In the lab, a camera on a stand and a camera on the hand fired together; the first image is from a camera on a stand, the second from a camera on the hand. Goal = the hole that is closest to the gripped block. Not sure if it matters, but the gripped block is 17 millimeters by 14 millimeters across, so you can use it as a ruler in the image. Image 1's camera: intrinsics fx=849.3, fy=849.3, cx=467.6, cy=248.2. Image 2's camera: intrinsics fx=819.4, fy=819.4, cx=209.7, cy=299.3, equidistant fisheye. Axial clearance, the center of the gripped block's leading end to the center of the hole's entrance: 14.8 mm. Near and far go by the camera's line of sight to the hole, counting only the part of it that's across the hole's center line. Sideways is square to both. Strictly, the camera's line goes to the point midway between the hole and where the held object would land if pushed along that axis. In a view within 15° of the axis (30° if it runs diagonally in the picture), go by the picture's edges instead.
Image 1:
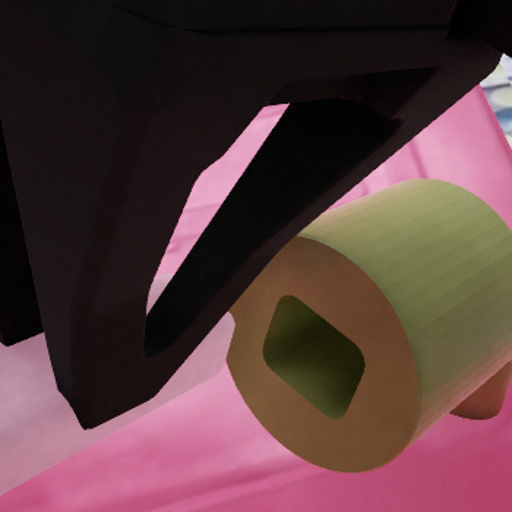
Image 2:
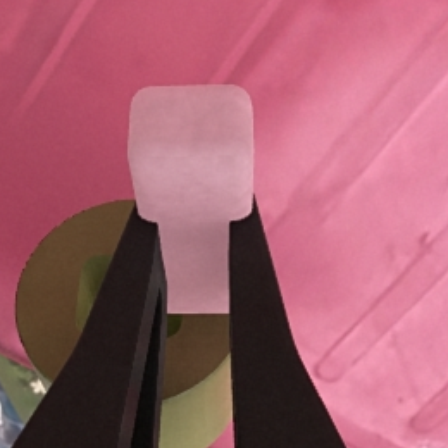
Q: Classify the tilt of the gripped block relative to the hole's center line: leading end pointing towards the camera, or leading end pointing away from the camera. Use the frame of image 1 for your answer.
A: away
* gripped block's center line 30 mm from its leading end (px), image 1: (51, 391)
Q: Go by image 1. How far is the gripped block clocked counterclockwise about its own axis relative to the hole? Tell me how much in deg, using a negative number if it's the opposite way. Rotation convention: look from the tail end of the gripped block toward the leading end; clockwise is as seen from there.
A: 2
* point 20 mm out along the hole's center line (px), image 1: (234, 404)
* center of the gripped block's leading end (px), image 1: (201, 320)
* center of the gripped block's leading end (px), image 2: (202, 284)
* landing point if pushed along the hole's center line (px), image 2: (203, 319)
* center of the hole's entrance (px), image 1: (311, 357)
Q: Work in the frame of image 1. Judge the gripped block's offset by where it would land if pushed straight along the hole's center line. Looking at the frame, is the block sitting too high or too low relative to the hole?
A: Too high
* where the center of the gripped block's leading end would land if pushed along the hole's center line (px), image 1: (260, 292)
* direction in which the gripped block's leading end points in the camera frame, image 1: [0.48, -0.28, 0.83]
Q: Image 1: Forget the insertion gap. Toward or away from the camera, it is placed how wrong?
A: Too far away from the camera
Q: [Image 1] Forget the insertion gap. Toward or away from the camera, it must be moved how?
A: Toward the camera
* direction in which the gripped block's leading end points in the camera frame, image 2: [0.03, 0.43, 0.90]
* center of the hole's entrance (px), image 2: (130, 295)
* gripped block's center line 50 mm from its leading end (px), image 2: (189, 115)
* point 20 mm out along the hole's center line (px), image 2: (120, 245)
